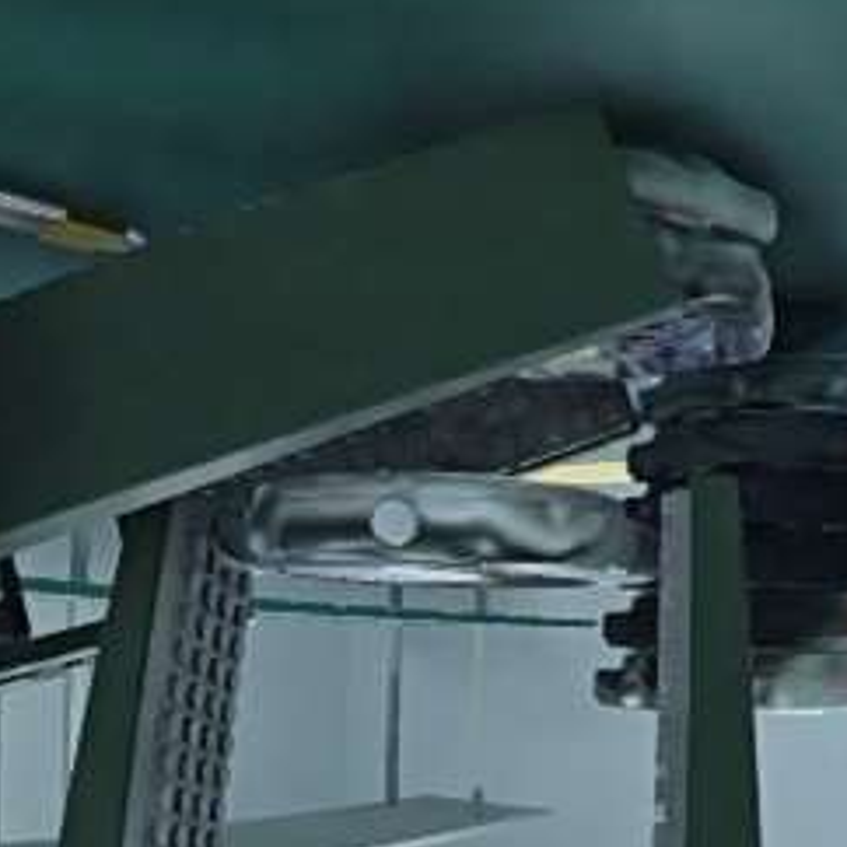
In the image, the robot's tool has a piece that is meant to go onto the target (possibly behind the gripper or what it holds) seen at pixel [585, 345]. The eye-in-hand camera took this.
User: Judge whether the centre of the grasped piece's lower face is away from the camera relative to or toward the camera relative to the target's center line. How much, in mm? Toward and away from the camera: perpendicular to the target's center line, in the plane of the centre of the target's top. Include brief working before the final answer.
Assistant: Leading end at [440, 497], target at [585, 345]
Gap along the axis ≈ 20.4 mm
Pushed straight on, it lands at [445, 328]
Its miss has a component of 14.6 px toward the camera
Scale that way ≈ 2.22 px/mm
Offset = 14.6 / 2.22 = 6.6 mm
Answer: 6.6 mm toward
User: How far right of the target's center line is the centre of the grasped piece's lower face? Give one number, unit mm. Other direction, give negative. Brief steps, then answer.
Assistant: Leading end at [440, 497], target at [585, 345]
Gap along the axis ≈ 20.4 mm
Pushed straight on, it lands at [445, 328]
Its miss has a component of 140.1 px left
Scale that way ≈ 8.16 px/mm
Offset = 140.1 / 8.16 = 17.2 mm
Answer: -17.2
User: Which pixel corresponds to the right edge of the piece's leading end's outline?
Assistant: [625, 502]
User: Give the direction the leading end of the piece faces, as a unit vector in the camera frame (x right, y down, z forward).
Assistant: [0.03, -0.98, 0.21]
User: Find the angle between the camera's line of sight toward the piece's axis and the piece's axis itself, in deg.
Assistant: 83
